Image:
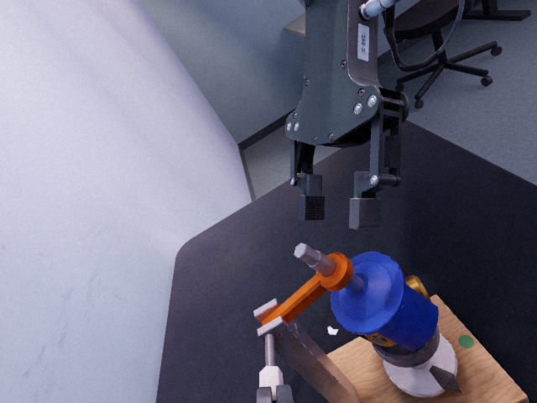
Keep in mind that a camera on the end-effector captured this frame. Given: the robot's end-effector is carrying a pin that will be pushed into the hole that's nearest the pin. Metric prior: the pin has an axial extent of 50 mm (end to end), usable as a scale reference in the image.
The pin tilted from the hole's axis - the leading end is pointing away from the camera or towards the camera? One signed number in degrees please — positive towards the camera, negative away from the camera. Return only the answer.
-8

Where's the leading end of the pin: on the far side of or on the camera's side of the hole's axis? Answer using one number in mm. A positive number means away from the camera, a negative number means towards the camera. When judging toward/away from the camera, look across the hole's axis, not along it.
-4

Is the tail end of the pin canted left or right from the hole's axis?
left

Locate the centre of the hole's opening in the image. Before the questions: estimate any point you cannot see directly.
(277,336)

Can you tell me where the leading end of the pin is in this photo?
(269,336)

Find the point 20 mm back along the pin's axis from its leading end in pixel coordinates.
(270,361)

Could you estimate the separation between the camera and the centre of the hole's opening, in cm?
23.9 cm

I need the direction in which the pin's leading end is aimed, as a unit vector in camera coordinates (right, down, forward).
[-0.03, -0.39, 0.92]

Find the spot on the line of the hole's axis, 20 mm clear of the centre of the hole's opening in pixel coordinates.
(283,362)

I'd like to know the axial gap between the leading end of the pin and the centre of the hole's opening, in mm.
2

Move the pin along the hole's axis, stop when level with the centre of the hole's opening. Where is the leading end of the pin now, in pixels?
(268,334)

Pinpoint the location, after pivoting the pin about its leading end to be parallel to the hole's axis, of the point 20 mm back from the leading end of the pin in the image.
(275,363)
